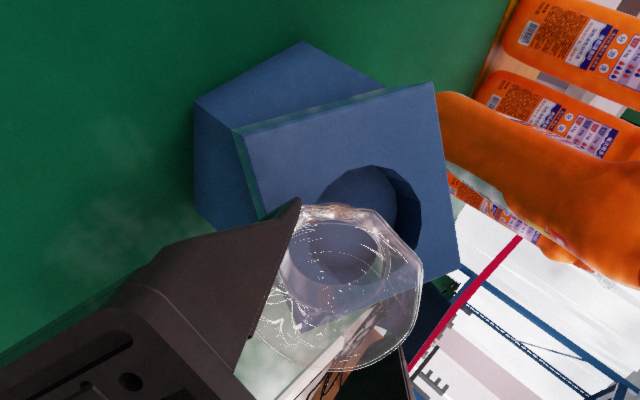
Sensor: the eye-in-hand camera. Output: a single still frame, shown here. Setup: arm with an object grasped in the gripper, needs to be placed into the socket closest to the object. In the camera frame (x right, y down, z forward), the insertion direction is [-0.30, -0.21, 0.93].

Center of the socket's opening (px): (367, 227)
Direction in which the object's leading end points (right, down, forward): [0.05, -0.35, 0.94]
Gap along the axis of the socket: 8.5 mm
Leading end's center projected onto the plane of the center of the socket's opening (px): (326, 240)
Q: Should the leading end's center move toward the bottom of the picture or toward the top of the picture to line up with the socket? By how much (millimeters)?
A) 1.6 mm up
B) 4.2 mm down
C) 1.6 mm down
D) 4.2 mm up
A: D
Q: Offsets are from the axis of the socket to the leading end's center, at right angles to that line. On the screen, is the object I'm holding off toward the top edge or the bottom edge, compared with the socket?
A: bottom
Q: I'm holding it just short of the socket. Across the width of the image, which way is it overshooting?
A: To the left.
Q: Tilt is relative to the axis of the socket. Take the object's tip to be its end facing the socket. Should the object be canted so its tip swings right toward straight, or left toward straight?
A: Left
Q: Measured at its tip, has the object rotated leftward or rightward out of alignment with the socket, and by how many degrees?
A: Rightward, 20°
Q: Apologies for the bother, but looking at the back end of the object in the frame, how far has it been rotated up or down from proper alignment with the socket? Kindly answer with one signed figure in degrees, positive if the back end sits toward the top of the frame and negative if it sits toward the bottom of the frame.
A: -8°
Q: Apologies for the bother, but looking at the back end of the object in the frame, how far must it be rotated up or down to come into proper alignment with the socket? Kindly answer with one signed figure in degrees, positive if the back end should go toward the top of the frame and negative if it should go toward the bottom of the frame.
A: +8°
